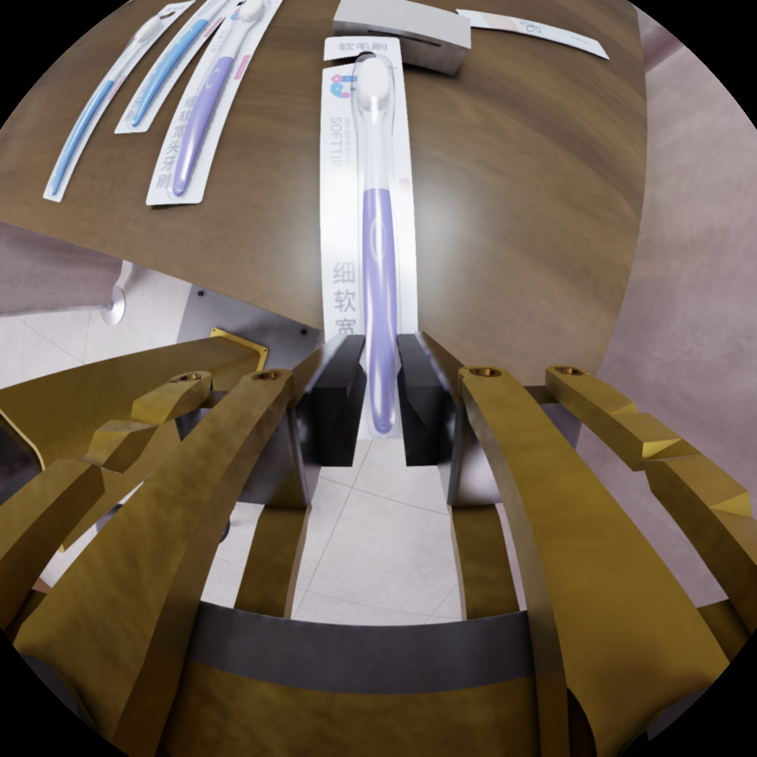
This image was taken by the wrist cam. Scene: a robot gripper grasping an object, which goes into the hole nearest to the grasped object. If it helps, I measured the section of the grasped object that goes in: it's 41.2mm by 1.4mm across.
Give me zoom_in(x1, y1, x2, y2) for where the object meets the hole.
zoom_in(160, 0, 470, 310)
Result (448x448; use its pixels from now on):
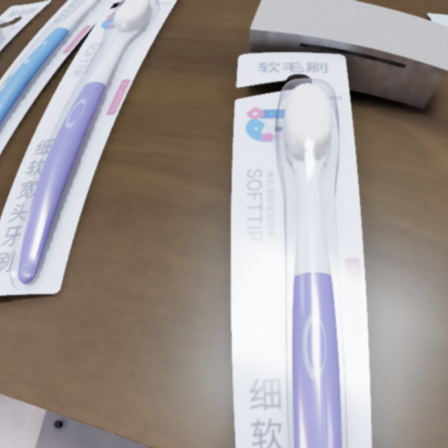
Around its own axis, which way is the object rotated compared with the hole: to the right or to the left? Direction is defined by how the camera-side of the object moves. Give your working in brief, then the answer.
Across its leading end, its midline runs from (239, 54) to (343, 54)
Matched to the hole, that would run from (239, 52) to (343, 57)
So it's rolled about 4° to the left
Answer: Left
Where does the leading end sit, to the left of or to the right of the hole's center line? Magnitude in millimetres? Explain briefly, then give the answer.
Leading end at (291, 52), hole at (353, 53)
Gap along the axis ≈ 3.7 mm
Pushed straight in, it lands at (293, 48)
Its miss has a component of 60.5 px to the left
Scale that way ≈ 2.57 px/mm
Offset = 60.5 / 2.57 = 23.5 mm
Answer: 23.5 mm left
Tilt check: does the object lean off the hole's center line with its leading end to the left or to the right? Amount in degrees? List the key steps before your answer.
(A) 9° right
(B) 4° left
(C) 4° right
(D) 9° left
Leading end at (291, 52)
50 mm back along its center line: (294, 135)
If it were straight, that would be at (271, 133)
The difference has a component of 22.8 px to the right
At about 2.9 px/mm, that's 22.8 / 2.9 = 7.9 mm
Its back end leans asin(7.9 / 50) = 9° that way, so its leading end points to the left
Answer: D
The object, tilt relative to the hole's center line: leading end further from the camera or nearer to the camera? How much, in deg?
1° nearer
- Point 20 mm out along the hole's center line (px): (349, 81)
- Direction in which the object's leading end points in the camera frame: [-0.04, -0.97, -0.23]
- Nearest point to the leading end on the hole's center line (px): (352, 58)
